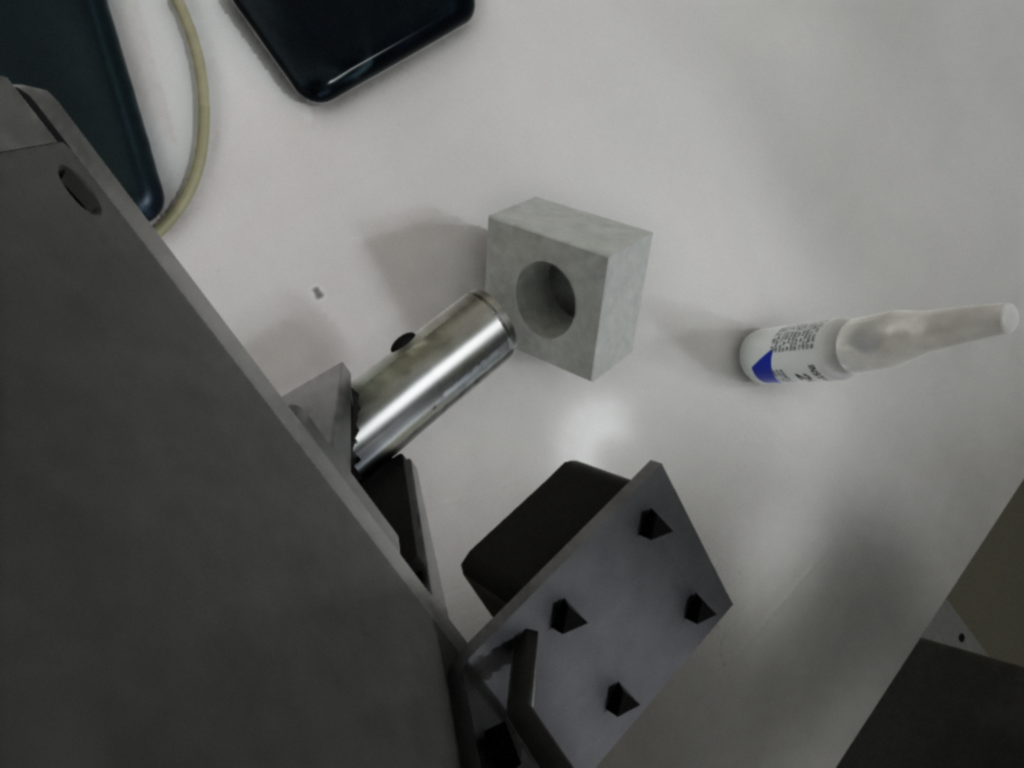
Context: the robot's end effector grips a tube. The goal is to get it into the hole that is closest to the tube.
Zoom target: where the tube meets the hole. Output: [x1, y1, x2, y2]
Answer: [310, 220, 680, 590]
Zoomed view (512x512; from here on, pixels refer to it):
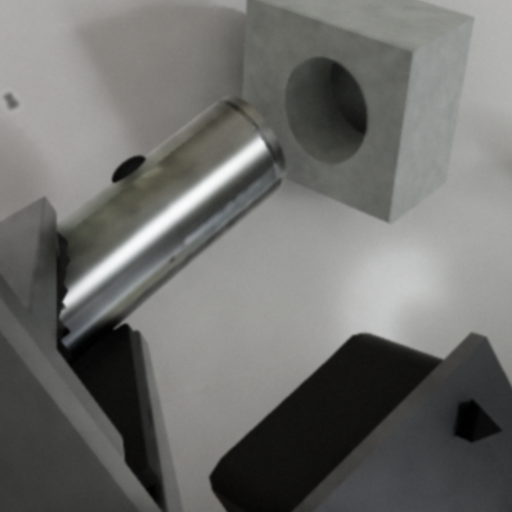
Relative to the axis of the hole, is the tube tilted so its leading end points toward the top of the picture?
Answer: Yes
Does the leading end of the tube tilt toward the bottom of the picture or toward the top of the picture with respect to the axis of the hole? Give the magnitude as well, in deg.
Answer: Up, 7°
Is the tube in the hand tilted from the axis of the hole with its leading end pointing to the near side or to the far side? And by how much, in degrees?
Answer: Near side, 21°
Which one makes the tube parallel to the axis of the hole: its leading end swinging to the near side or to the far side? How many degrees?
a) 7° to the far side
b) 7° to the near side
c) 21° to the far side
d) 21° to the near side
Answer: c
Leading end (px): [254, 143]
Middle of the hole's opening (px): [325, 111]
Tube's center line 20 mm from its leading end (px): [178, 200]
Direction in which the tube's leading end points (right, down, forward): [0.72, -0.58, 0.38]
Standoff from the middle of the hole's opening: 23.7 mm
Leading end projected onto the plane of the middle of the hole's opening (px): [321, 105]
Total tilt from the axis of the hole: 22°
